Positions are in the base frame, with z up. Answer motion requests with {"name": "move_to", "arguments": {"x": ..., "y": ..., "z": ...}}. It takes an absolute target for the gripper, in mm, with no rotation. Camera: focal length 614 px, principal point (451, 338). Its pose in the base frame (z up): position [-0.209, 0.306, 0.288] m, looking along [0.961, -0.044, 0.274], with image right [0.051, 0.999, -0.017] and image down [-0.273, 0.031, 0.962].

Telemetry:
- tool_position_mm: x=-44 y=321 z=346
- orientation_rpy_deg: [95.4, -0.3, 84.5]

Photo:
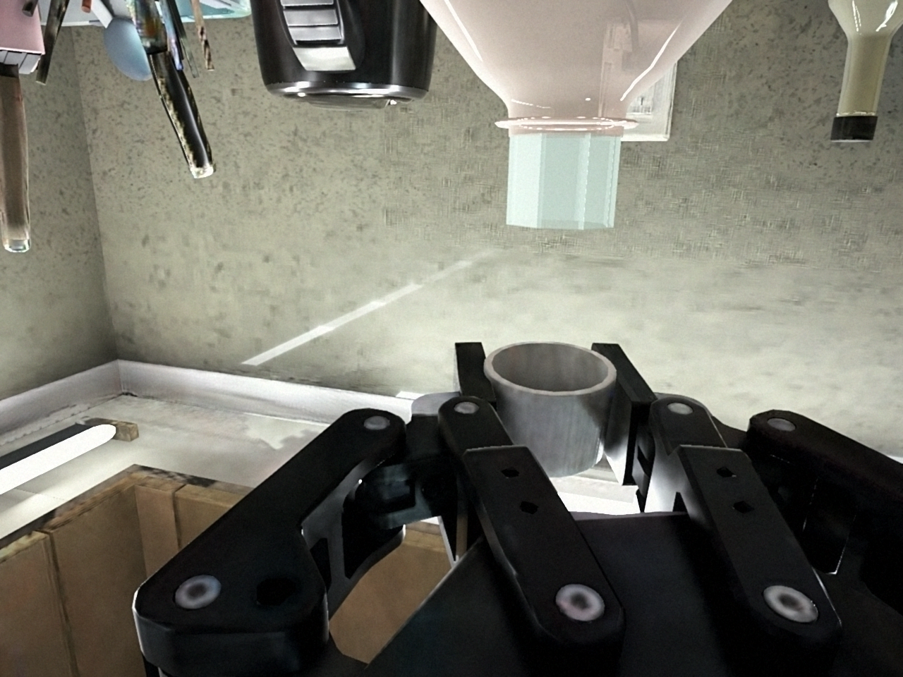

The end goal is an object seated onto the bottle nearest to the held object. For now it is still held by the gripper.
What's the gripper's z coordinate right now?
346 mm

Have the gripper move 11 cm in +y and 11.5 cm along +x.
{"name": "move_to", "arguments": {"x": 71, "y": 431, "z": 346}}

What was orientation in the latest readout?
[95.4, -0.3, 84.5]
